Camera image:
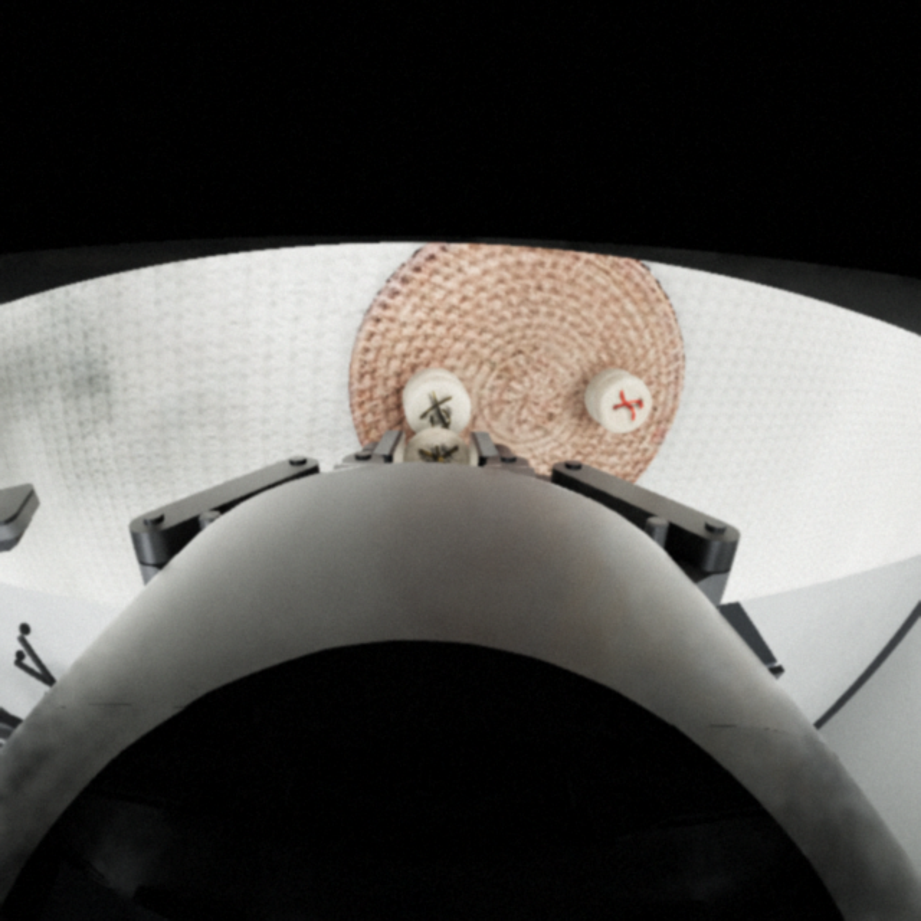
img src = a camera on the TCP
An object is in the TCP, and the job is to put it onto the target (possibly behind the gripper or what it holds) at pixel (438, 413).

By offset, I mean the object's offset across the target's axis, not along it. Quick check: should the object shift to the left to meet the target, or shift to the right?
It should shift to the right.
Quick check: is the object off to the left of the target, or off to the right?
It's off to the left.
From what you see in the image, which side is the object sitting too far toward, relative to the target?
The left
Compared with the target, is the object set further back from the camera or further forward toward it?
Further back
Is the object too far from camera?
Yes
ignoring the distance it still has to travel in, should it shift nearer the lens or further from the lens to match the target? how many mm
nearer the lens, 15.7 mm
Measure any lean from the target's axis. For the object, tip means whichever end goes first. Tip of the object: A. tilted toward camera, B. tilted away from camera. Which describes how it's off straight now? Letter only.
B
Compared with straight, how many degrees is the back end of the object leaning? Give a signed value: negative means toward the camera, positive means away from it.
-14°
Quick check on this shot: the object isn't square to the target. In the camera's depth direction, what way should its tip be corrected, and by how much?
Toward the camera, 14°
